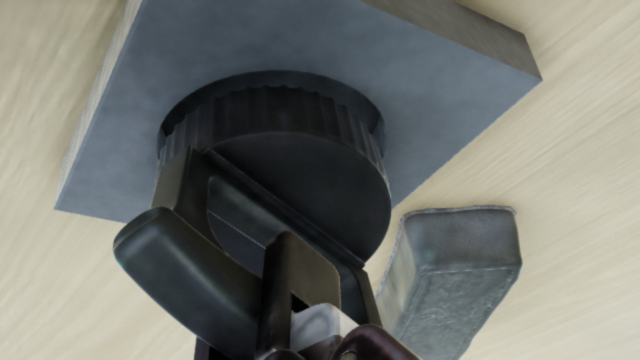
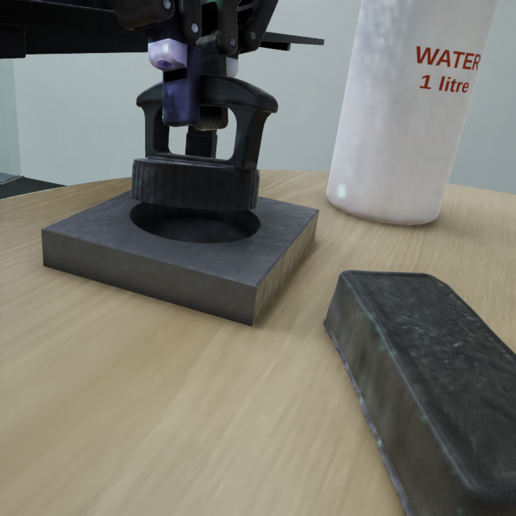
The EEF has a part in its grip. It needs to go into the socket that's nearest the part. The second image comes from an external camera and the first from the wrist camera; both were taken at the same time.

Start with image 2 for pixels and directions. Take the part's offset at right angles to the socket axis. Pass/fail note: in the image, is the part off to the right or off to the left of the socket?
Off to the left
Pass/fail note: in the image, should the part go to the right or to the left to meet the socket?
To the right
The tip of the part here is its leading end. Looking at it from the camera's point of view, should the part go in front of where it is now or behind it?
behind
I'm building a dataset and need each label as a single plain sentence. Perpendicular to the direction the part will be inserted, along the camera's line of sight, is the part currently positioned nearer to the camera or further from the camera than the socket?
It is positioned nearer to the camera.
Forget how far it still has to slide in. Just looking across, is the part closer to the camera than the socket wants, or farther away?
closer
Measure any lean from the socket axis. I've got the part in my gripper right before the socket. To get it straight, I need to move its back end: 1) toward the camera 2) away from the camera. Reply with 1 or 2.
1
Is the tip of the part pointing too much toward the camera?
Yes
